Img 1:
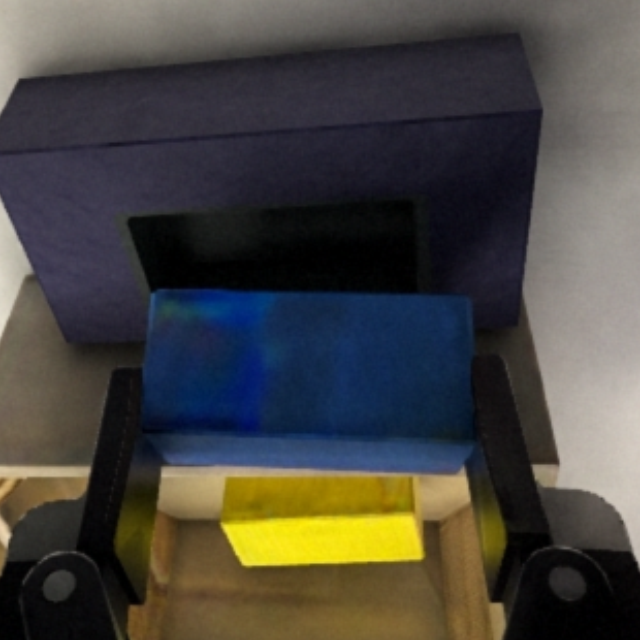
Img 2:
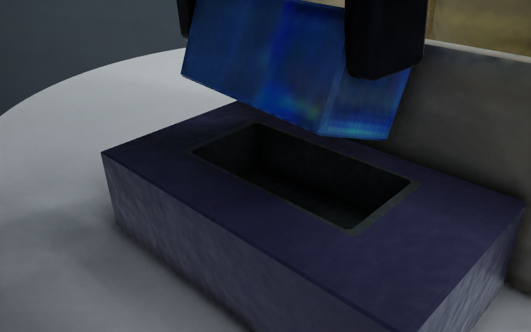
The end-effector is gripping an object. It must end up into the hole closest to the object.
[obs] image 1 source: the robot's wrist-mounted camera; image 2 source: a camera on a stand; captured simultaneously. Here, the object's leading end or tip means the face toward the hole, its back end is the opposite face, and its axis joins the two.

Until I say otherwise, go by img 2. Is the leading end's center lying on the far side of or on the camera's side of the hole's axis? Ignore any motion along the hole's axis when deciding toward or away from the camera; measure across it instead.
Far side
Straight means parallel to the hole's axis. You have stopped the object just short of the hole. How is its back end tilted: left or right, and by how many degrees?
Right, 16°
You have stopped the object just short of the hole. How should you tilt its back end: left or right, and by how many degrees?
Left, 16°
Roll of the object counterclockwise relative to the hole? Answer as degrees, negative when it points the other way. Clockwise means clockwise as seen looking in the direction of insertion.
-4
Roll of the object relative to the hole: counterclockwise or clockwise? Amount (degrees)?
Clockwise, 4 degrees
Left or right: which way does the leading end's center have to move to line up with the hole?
Right
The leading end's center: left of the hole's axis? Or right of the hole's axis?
Left
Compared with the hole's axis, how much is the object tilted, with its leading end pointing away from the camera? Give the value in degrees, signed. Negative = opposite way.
-15
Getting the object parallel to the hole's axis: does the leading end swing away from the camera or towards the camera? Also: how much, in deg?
Away, 15 degrees
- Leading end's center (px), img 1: x=310, y=317
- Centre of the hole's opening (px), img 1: x=276, y=260
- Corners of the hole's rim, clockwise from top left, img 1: x=124, y=217, x=418, y=198, x=419, y=302, x=156, y=313
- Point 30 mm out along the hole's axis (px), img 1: x=267, y=369
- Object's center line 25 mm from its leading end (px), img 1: x=307, y=441
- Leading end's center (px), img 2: x=275, y=106
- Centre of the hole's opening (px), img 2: x=293, y=165
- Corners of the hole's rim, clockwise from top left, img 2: x=189, y=151, x=257, y=122, x=413, y=181, x=348, y=231
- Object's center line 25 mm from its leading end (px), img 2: x=299, y=17
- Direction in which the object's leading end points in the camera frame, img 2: [-0.26, 0.93, 0.25]
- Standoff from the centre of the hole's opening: 16.1 mm
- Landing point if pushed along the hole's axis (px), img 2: x=276, y=156
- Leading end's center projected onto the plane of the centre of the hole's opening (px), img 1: x=312, y=262
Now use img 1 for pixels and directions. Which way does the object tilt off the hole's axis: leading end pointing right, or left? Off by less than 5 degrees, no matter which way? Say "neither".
neither
